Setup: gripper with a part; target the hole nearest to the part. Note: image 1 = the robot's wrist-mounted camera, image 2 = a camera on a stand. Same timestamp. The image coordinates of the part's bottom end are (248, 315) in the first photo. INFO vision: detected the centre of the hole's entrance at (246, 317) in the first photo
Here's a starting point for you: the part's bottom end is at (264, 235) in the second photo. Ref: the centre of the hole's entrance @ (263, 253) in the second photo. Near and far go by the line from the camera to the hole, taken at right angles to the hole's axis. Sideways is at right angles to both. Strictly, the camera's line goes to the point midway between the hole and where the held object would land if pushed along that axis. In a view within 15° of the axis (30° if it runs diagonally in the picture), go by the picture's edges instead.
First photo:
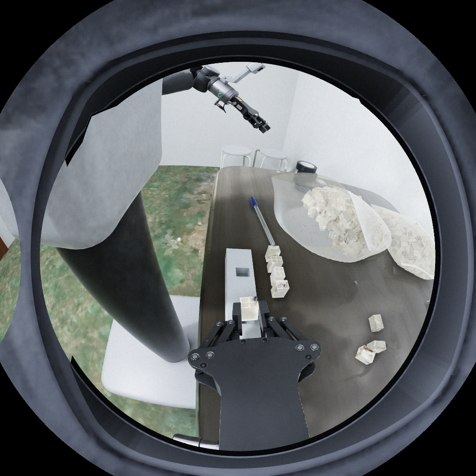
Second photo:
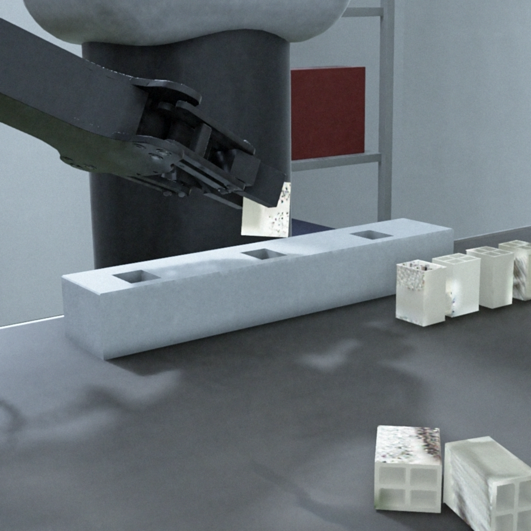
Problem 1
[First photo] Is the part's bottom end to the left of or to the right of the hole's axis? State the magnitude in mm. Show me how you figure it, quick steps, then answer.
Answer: Lower end at (248, 315), hole at (246, 317)
Gap along the axis ≈ 8.5 mm
Pushed straight in, it lands at (247, 318)
Its miss has a component of 1.5 px right
Scale that way ≈ 0.9 px/mm
Offset = 1.5 / 0.9 = 1.7 mm
Answer: 1.7 mm right

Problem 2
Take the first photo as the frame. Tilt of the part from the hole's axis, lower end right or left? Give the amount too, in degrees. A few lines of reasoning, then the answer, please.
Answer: Lower end at (248, 315)
20 mm back along its center line: (249, 304)
If it were straight, that would be at (252, 307)
The difference has a component of 4.0 px left
At about 1.01 px/mm, that's 4.0 / 1.01 = 4.0 mm
Its back end leans asin(4.0 / 20) = 12° that way, so its lower end points right
Answer: 12 degrees right

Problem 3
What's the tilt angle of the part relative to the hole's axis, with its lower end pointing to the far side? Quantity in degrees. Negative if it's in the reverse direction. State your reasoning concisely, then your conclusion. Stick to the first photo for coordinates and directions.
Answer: Lower end at (248, 315)
20 mm back along its center line: (249, 304)
If it were straight, that would be at (252, 307)
The difference has a component of 1.9 px to the far side
At about 0.88 px/mm, that's 1.9 / 0.88 = 2.2 mm
Its back end leans asin(2.2 / 20) = 6° that way, so its lower end points to the near side
Answer: -6
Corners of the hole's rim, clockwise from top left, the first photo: (237, 312), (253, 312), (254, 323), (238, 323)
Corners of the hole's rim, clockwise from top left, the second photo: (239, 252), (264, 248), (288, 255), (262, 259)
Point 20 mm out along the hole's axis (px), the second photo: (262, 209)
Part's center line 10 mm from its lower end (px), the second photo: (265, 213)
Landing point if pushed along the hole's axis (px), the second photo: (264, 254)
